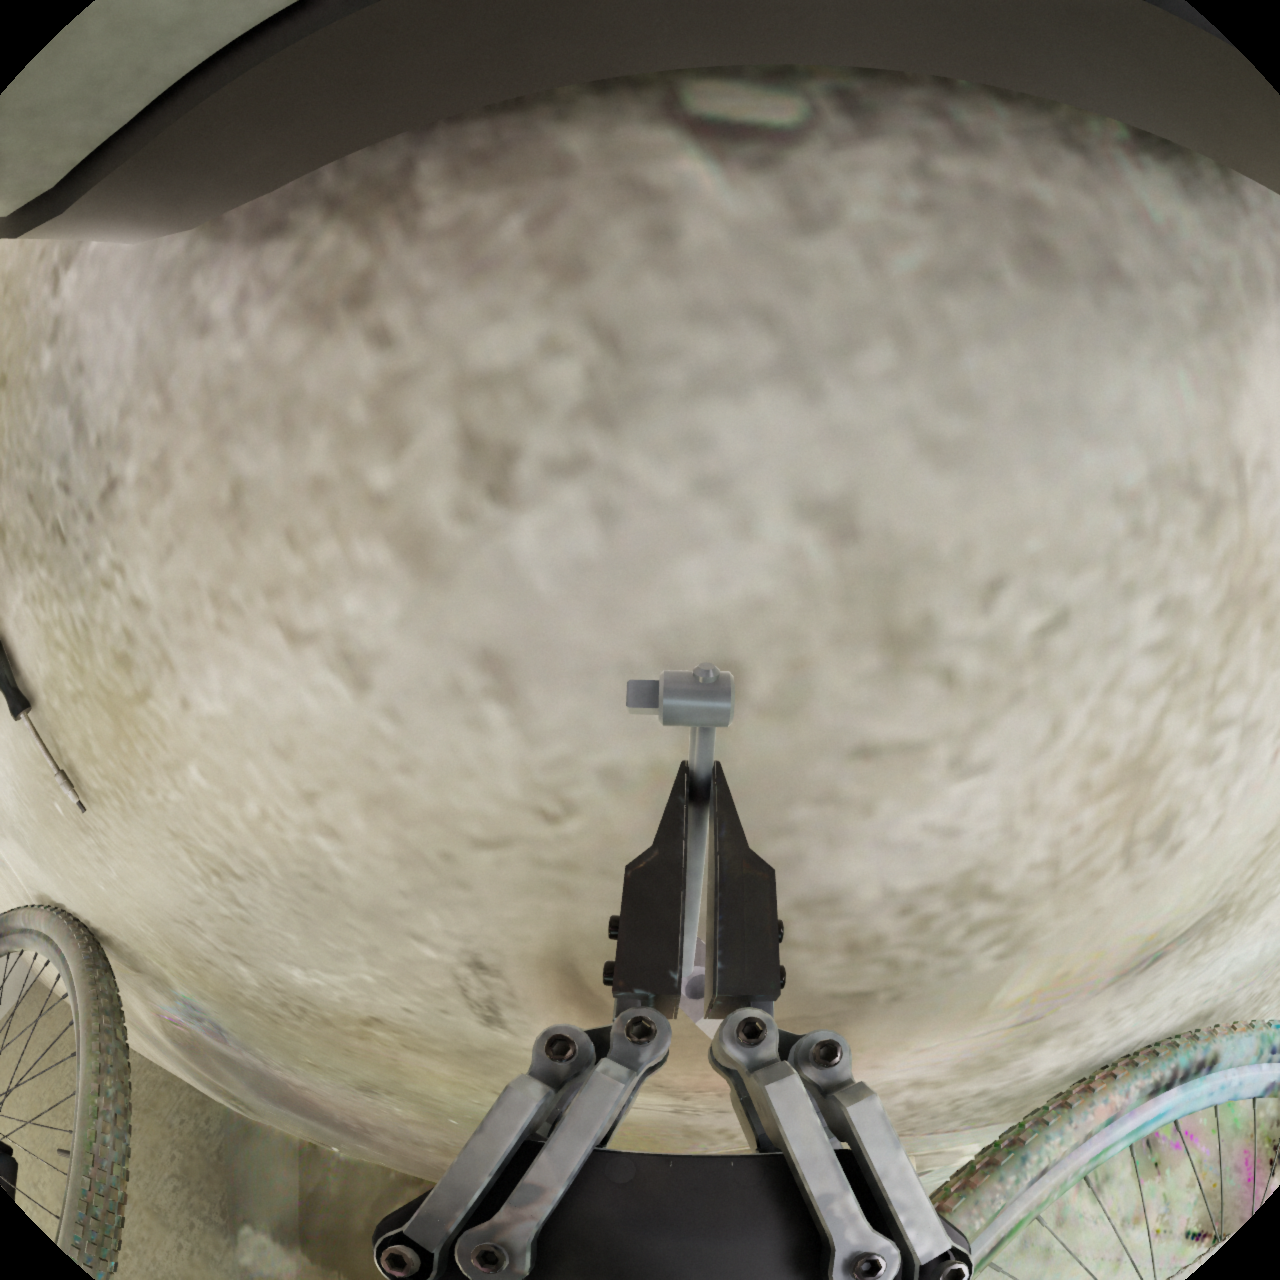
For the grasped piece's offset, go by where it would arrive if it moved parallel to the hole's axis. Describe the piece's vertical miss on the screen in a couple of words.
Too far up

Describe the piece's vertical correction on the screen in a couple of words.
Move it down

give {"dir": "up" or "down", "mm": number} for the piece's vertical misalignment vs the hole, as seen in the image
{"dir": "up", "mm": 3.7}

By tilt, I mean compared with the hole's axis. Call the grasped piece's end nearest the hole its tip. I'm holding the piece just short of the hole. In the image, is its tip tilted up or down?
Down

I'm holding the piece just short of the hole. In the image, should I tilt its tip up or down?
Up

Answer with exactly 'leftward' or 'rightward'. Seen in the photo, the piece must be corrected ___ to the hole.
rightward

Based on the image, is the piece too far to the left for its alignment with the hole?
Yes

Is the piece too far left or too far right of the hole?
left

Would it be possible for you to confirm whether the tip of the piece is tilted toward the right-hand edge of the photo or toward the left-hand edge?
It is tilted toward the left-hand edge.

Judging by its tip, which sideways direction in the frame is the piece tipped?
Left
